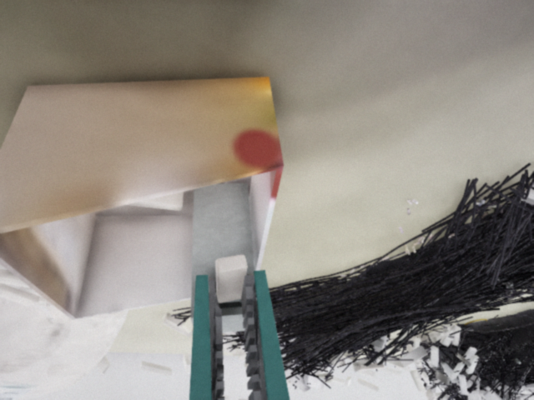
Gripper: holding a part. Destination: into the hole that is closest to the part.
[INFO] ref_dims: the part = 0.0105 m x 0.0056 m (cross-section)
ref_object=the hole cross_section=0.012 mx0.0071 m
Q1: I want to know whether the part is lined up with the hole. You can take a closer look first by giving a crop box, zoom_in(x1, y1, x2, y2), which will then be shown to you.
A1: zoom_in(180, 260, 280, 360)
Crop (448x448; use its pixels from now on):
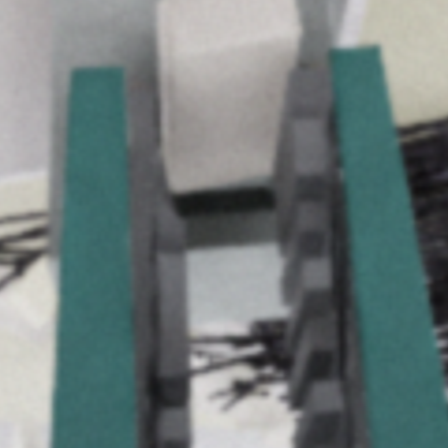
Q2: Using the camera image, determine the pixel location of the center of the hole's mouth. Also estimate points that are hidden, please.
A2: (219, 176)
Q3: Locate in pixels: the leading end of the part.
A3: (220, 157)
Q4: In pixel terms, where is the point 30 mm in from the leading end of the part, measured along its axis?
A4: (229, 25)
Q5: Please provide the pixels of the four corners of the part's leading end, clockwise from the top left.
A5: (160, 139), (269, 117), (281, 174), (170, 197)
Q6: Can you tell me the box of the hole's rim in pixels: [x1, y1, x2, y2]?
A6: [154, 135, 285, 218]
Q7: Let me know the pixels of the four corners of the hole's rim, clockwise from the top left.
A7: (154, 143), (281, 135), (285, 209), (155, 218)
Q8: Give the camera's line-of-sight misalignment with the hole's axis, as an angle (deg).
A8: 18 deg
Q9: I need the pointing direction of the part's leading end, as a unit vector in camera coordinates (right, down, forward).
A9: [-0.11, 0.57, 0.82]
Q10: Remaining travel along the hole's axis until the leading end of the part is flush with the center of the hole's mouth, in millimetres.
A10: 0.7 mm
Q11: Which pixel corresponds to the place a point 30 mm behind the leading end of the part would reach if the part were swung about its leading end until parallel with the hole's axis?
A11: (222, 30)
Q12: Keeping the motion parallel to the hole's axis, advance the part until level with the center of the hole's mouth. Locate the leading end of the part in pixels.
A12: (220, 159)
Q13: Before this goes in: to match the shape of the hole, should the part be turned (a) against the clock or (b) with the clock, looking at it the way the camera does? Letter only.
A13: b
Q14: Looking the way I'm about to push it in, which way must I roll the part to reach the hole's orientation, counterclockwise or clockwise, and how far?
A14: Clockwise, 9°.
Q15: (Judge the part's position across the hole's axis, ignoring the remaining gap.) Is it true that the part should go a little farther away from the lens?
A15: No
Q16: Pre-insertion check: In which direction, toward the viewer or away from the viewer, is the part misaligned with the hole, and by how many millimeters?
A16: Away from the viewer, 1.6 mm
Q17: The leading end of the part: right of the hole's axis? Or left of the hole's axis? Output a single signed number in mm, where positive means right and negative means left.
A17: 0.1
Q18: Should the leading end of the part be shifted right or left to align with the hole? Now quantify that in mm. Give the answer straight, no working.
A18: left, 0.1 mm
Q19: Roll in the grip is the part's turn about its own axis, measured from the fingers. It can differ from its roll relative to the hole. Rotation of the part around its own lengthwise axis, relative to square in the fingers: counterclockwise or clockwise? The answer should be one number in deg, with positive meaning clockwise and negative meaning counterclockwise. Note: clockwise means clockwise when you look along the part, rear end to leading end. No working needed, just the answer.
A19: -7
